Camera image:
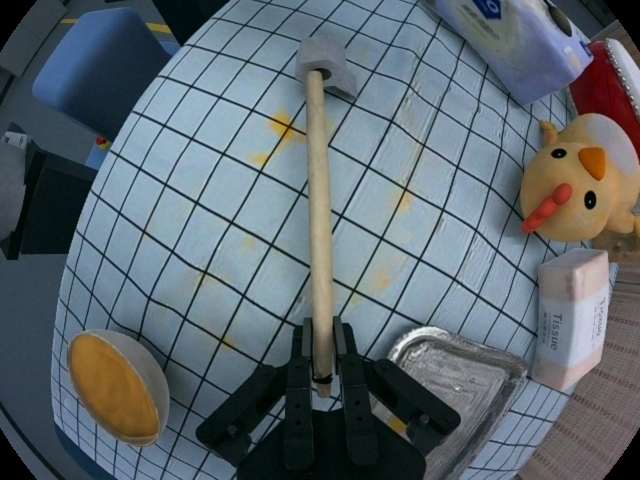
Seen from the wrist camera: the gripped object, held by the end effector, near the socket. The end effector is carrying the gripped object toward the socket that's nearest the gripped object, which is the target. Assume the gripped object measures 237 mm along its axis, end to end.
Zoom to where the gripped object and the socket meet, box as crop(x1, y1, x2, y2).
crop(260, 30, 360, 130)
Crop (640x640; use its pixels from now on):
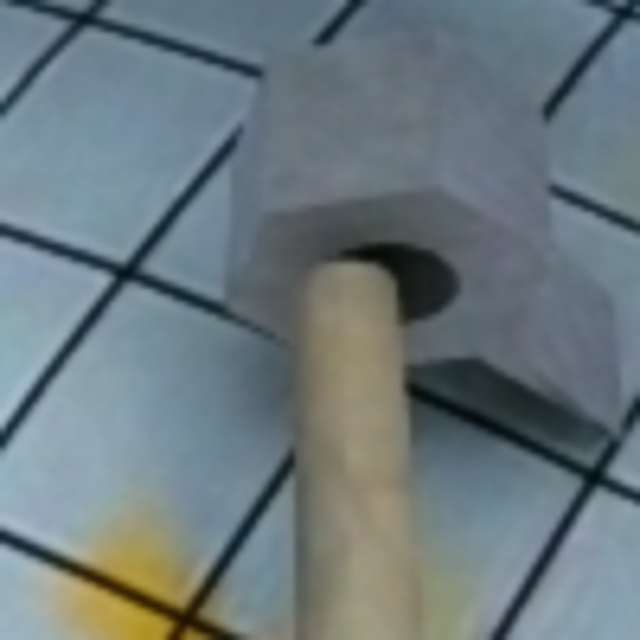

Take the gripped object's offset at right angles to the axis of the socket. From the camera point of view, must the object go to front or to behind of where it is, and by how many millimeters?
To behind, 5.5 mm

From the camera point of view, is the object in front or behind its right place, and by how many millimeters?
In front, 5.5 mm

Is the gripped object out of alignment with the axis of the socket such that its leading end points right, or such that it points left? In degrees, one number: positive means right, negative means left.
-1

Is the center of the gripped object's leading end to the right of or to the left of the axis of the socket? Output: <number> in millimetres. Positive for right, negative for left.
-4.9

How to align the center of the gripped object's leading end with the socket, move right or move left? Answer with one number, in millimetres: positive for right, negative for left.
+4.9

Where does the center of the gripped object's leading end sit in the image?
(345, 283)

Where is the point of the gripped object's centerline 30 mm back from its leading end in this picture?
(352, 489)

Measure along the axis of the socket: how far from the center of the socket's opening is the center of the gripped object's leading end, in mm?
3.7 mm

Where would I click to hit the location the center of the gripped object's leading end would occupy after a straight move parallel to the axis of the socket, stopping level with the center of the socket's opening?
(345, 260)
